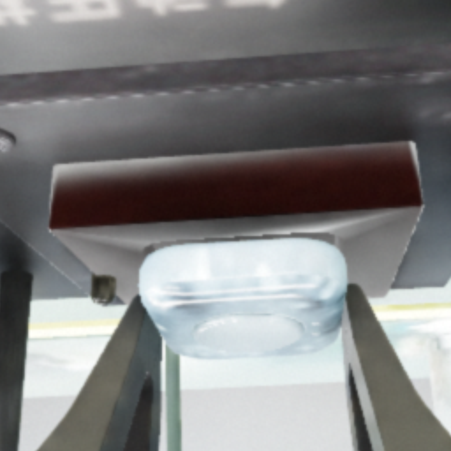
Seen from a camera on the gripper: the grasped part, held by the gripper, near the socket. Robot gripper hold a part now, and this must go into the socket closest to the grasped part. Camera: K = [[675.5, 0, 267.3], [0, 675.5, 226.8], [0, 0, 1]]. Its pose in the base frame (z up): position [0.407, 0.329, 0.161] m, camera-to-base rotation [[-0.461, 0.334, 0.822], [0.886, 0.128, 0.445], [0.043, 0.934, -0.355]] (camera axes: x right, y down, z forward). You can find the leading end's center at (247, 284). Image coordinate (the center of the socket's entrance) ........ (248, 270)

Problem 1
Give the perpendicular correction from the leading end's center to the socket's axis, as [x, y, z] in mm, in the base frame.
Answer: [29.9, 15.4, 0.0]

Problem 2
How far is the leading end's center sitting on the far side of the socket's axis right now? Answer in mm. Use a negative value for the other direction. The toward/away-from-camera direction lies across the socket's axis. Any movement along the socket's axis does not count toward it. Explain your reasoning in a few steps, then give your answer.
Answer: Leading end at (247, 284), socket at (248, 270)
Gap along the axis ≈ 13.5 mm
Pushed straight in, it lands at (245, 224)
Its miss has a component of 45.8 px closer to the camera
Scale that way ≈ 1.36 px/mm
Offset = 45.8 / 1.36 = 33.7 mm
Answer: -33.7

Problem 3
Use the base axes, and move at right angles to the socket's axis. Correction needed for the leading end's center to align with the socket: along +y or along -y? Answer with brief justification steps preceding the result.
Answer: Move right ≈ 0.4 mm, along [-0.45, 0.89, 0.00]
Move farther from the camera ≈ 33.6 mm, along [0.89, 0.45, 0.00]
y: 0.4 × 0.89 + 33.6 × 0.45 = 15.5 mm
Answer: +y

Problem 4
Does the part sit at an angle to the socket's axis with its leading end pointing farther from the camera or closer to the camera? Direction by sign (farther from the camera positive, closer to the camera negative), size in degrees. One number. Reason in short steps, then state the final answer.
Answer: Leading end at (247, 284)
10 mm back along its center line: (248, 330)
If it were straight, that would be at (249, 332)
The difference has a component of 1.2 px closer to the camera
At about 1.05 px/mm, that's 1.2 / 1.05 = 1.1 mm
Its back end leans asin(1.1 / 10) = 6° that way, so its leading end points farther from the camera
Answer: 6

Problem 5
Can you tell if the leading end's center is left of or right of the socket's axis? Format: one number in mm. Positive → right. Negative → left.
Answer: -0.4

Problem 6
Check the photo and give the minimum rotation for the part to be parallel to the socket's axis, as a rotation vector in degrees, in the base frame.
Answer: [-3, 6, 0]

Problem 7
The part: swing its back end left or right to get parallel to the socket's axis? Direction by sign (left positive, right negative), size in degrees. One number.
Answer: 0

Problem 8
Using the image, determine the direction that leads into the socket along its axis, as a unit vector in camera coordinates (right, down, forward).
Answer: [-0.04, -0.93, 0.35]
